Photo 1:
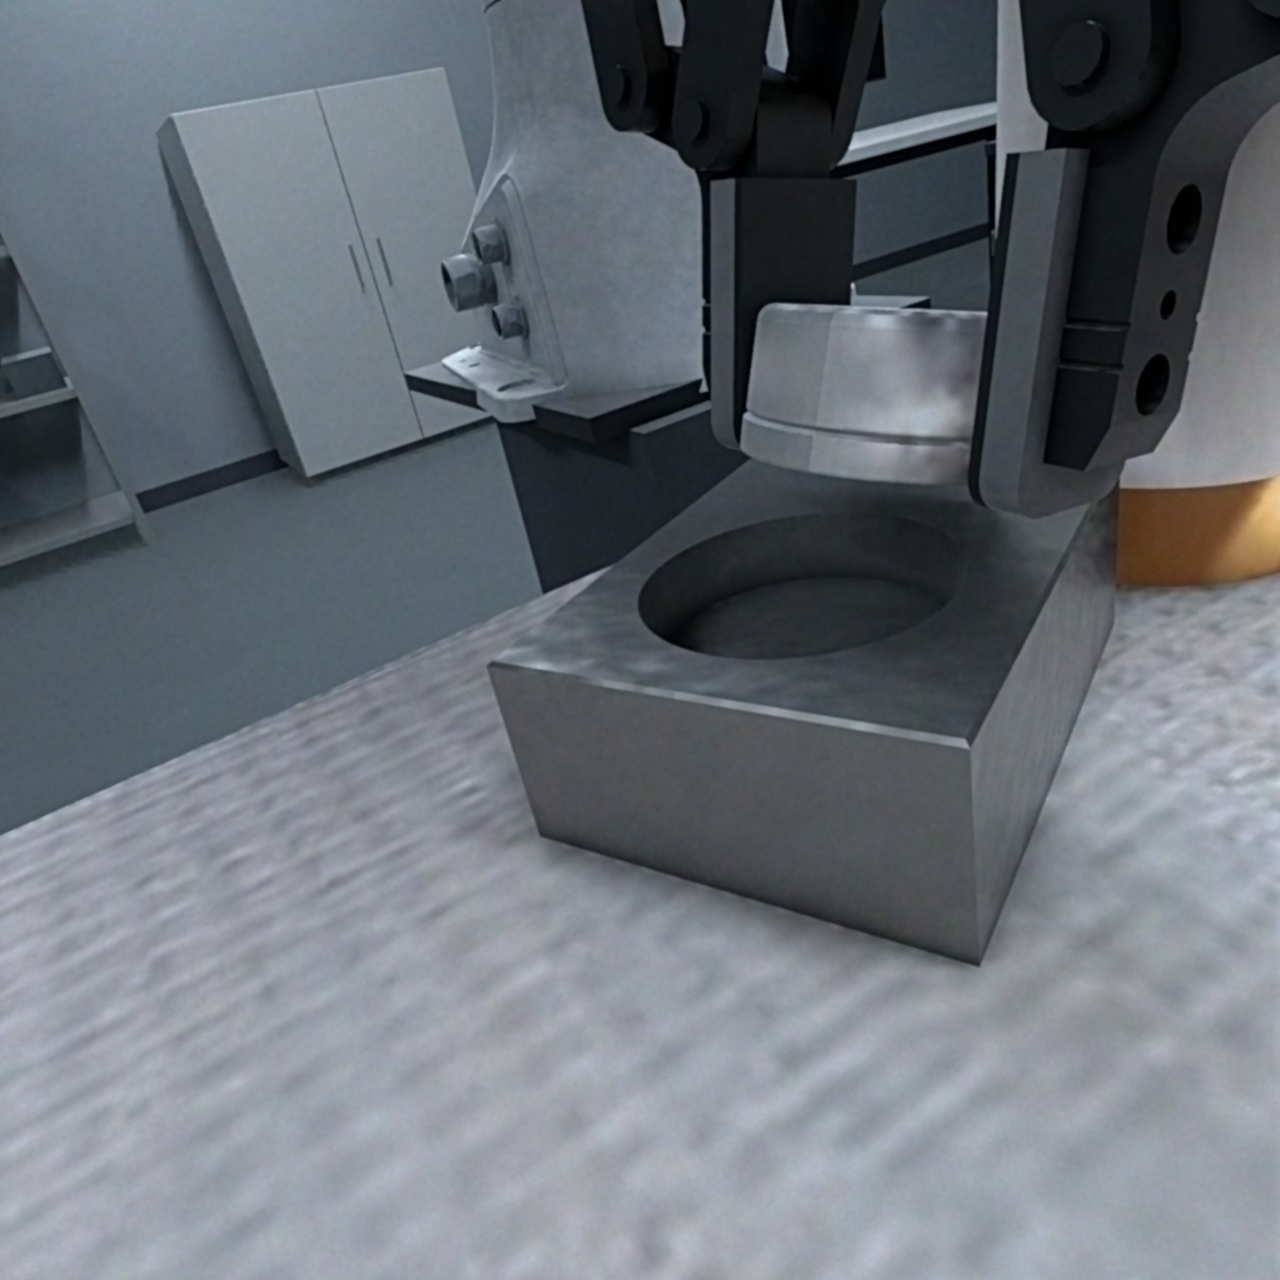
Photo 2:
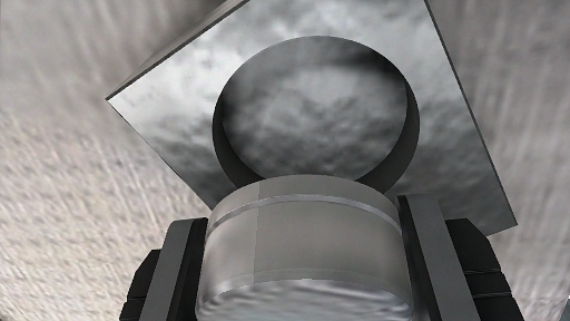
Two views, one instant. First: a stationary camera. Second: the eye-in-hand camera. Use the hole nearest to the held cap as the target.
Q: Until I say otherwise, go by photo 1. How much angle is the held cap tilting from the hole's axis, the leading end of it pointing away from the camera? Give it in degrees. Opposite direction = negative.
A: -10
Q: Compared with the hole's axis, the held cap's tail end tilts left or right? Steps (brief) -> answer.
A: Leading end at (889, 457)
10 mm back along its center line: (899, 381)
If it were straight, that would be at (883, 384)
The difference has a component of 16.5 px right
At about 7.84 px/mm, that's 16.5 / 7.84 = 2.1 mm
Its tail end leans asin(2.1 / 10) = 12° that way, so its leading end points left
Answer: right
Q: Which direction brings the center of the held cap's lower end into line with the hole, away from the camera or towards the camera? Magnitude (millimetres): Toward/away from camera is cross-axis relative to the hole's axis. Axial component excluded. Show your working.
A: Photo 1: leading end at (889, 457), hole at (796, 576)
Photo 2: leading end at (303, 233), hole at (314, 140)
Let g be the gap along the axis, d the offset away from photo 1's camera, and s the offset to the right in photo 1
s ≈ 14.2 mm
In photo 1 it looks 14.4 mm out along the axis: 0.91 g + 0.42 d - 0.02 s = 14.4
In photo 2 it looks -3.7 mm across the axis (right is positive): 0.78 d - 0.63 s = -3.7
Solving: g = 13.0 mm, d = 6.7 mm
Answer: towards, 6.7 mm
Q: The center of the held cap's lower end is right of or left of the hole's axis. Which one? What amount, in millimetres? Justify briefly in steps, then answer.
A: Leading end at (889, 457), hole at (796, 576)
Gap along the axis ≈ 13.1 mm
Pushed straight in, it lands at (896, 544)
Its miss has a component of 102.7 px right
Scale that way ≈ 7.22 px/mm
Offset = 102.7 / 7.22 = 14.2 mm
Answer: right, 14.2 mm
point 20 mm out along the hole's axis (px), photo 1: (778, 439)
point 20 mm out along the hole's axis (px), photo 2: (318, 197)
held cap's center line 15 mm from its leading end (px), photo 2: (305, 303)
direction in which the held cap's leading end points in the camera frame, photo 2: [0.00, -0.75, 0.66]
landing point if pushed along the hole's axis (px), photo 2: (302, 195)
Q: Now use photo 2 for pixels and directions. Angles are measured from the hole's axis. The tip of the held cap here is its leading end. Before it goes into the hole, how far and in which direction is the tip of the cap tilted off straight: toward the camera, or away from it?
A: 16° toward the camera
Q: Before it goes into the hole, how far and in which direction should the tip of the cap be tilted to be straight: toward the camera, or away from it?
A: 16° away from the camera
